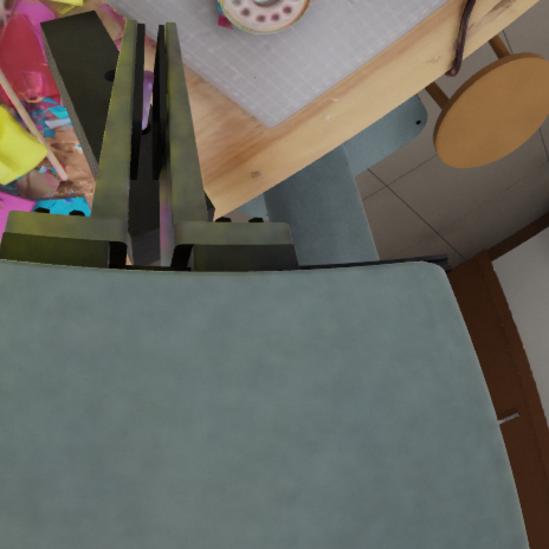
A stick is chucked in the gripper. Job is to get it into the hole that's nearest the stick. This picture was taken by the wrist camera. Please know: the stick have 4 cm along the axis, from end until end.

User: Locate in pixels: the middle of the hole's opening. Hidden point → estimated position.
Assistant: x=141, y=128
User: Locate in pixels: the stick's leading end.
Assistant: x=140, y=125
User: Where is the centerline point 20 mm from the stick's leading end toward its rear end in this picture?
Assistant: x=143, y=102
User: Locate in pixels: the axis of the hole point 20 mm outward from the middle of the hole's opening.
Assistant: x=141, y=95
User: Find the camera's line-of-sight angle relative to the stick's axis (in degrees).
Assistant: 28 deg
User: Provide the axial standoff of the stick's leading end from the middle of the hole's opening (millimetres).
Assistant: 3.4 mm
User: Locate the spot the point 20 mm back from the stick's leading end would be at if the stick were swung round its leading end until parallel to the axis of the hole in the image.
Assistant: x=139, y=92
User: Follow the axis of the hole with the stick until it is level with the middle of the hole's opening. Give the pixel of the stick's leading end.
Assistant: x=140, y=130
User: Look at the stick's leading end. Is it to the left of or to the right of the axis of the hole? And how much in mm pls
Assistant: Left, 0.5 mm
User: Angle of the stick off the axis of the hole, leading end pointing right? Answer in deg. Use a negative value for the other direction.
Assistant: -4
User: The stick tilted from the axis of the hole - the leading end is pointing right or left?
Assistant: Left
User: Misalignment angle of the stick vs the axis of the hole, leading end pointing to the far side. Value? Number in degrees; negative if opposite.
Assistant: 17
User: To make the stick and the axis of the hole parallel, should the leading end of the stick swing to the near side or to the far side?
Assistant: Near side
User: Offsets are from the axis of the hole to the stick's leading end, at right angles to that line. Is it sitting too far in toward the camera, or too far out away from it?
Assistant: Too far in toward the camera
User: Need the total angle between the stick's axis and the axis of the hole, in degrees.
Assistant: 17 deg
